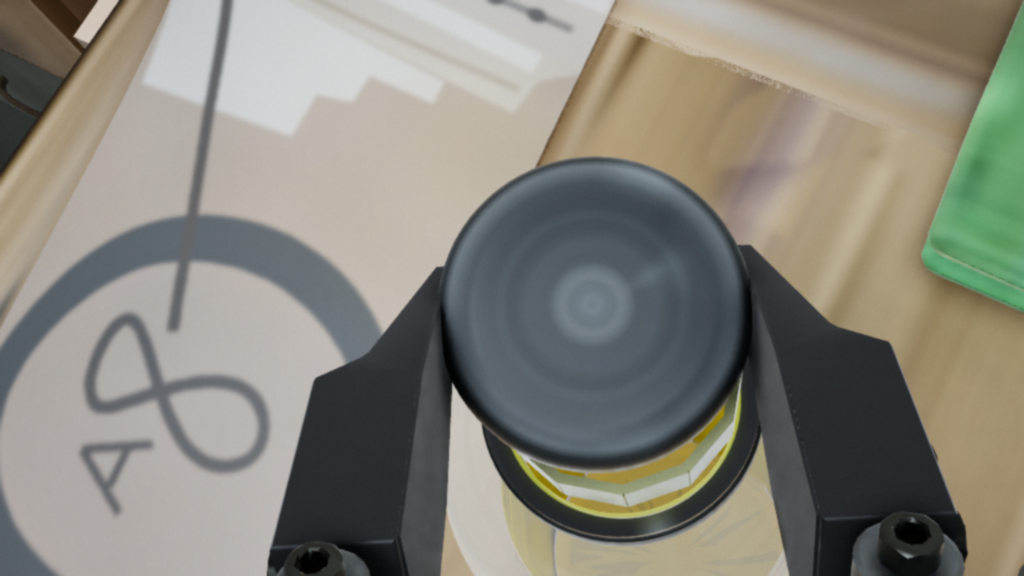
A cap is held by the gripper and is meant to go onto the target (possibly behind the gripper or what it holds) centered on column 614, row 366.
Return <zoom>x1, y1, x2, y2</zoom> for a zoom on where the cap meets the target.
<zoom>310, 6, 880, 576</zoom>
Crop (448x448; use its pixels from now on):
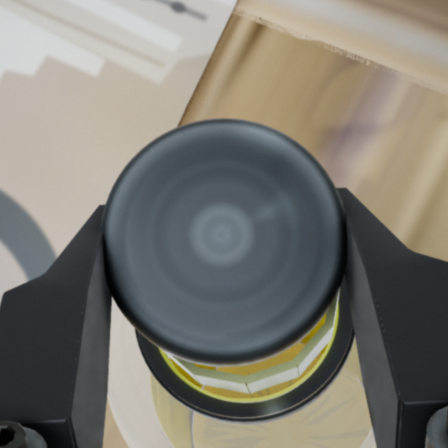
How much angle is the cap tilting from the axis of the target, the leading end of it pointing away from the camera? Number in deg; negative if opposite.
10
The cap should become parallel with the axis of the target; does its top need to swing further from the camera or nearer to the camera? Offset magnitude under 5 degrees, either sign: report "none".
further
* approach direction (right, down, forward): [0.16, 0.33, 0.93]
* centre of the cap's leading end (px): (223, 247)
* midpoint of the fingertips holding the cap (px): (222, 206)
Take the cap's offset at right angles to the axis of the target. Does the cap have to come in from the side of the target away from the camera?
Yes
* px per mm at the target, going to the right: 5.7
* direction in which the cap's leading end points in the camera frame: [0.09, 0.17, 0.98]
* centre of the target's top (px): (239, 283)
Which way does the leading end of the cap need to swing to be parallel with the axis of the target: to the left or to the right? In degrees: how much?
right, 1 degree
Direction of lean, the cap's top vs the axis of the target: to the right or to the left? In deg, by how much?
right, 1 degree
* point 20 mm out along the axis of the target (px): (228, 248)
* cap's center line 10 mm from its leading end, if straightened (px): (217, 227)
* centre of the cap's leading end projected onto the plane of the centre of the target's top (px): (226, 256)
